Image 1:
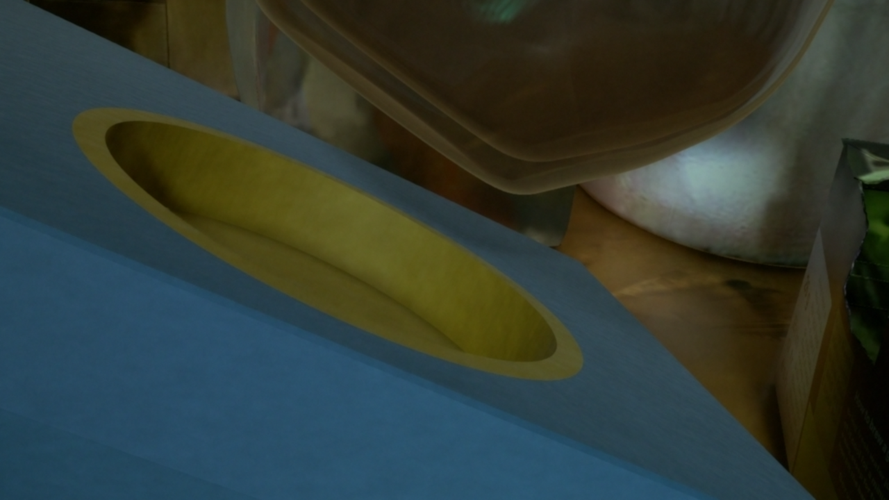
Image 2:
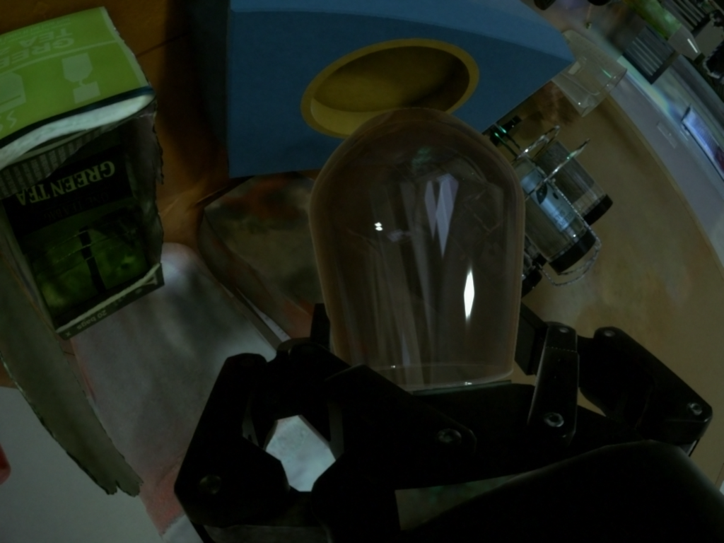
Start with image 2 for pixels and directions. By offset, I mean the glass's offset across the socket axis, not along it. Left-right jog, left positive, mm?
3.2 mm
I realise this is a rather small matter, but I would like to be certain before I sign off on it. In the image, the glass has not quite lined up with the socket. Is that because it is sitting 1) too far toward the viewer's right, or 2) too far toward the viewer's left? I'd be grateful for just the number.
1
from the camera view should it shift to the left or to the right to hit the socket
to the left
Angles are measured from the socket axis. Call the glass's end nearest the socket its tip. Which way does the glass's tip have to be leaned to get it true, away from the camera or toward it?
Toward
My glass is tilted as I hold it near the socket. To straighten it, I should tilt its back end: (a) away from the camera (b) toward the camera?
a
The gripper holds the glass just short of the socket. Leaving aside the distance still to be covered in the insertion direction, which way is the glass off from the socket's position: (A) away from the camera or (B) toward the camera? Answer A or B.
A
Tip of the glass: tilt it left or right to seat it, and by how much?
Left by 8°
